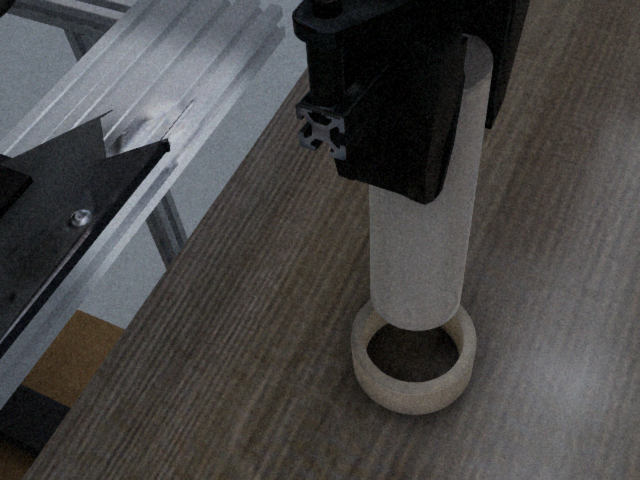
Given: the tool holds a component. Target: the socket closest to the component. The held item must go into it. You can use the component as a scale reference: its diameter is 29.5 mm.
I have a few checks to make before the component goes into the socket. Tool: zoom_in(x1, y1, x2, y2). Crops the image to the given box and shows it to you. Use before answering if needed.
zoom_in(300, 120, 600, 420)
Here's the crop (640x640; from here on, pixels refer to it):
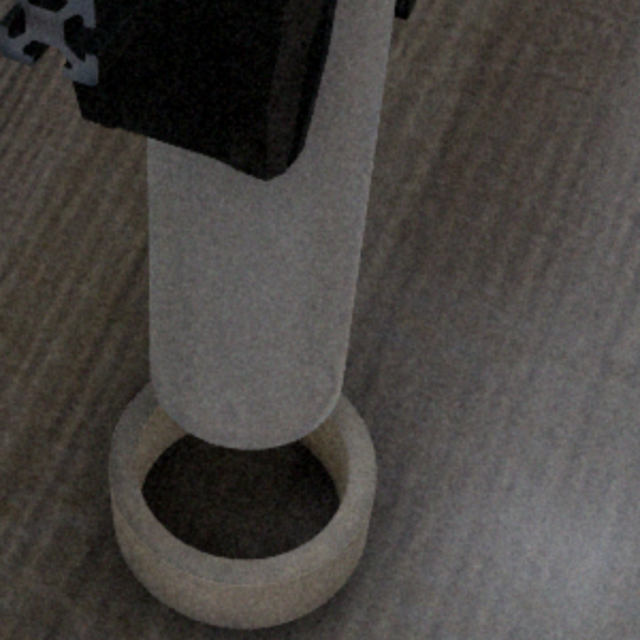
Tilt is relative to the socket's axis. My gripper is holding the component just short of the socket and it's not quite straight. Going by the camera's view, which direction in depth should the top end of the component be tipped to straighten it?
Toward the camera
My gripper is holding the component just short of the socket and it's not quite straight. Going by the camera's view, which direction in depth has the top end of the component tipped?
Away from the camera
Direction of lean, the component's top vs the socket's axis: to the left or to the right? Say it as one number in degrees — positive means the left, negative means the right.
0
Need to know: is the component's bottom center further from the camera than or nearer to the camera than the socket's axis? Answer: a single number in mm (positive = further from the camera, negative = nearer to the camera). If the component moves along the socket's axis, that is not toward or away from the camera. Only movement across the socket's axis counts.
11.6
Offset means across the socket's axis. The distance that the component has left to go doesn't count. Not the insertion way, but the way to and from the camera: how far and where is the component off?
11.6 mm too far from the camera
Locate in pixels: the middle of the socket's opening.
(241, 462)
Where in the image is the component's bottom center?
(245, 372)
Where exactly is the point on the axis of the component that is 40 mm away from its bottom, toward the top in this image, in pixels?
(257, 192)
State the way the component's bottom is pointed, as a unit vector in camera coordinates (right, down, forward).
[0.06, 0.67, 0.74]
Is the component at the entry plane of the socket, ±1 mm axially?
no
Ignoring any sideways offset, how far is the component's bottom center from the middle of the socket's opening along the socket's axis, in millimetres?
7.5 mm
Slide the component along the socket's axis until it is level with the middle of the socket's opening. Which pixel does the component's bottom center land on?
(244, 397)
